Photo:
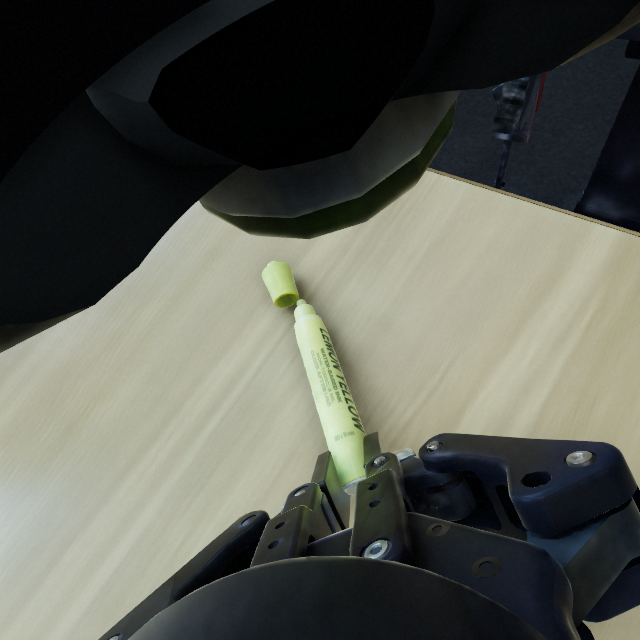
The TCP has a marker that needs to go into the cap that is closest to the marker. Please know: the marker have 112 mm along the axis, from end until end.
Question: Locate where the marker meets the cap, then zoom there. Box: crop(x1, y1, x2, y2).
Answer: crop(260, 260, 360, 360)
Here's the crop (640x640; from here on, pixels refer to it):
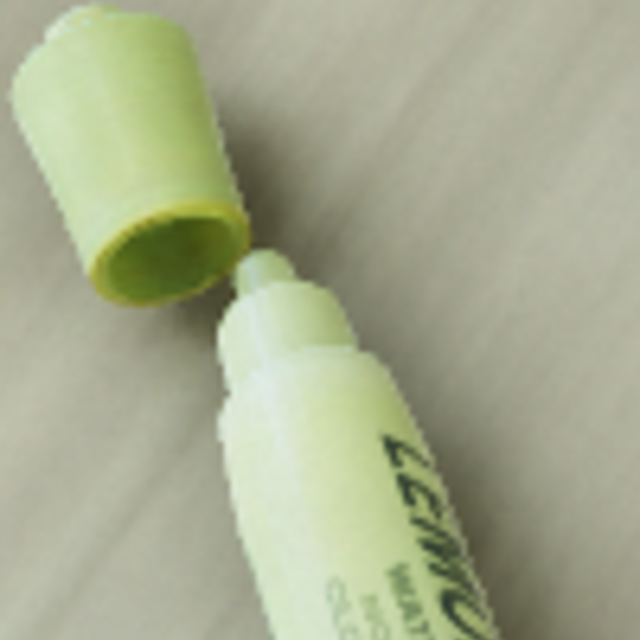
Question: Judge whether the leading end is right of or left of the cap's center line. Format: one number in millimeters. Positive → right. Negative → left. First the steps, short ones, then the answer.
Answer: Leading end at [256, 255], cap at [172, 258]
Gap along the axis ≈ 1.4 mm
Pushed straight in, it lands at [251, 243]
Its miss has a component of 79.6 px right
Scale that way ≈ 10.72 px/mm
Offset = 79.6 / 10.72 = 7.4 mm
Final answer: 7.4
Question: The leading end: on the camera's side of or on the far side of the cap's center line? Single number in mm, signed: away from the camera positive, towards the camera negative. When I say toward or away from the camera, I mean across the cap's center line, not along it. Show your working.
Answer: Leading end at [256, 255], cap at [172, 258]
Gap along the axis ≈ 1.4 mm
Pushed straight in, it lands at [251, 243]
Its miss has a component of 14.2 px away from the camera
Scale that way ≈ 5.63 px/mm
Offset = 14.2 / 5.63 = 2.5 mm
Final answer: 2.5
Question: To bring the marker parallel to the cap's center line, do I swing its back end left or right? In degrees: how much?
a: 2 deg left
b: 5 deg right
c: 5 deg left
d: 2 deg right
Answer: d
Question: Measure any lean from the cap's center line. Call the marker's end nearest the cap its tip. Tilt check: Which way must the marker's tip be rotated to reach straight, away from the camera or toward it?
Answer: The tip must be rotated 11° toward the camera.
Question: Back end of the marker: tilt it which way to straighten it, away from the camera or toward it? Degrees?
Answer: Away from the camera, 11°
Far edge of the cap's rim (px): [185, 291]
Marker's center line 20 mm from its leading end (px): [309, 414]
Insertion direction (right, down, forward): [-0.34, -0.82, 0.46]
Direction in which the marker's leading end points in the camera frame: [-0.27, -0.74, 0.62]
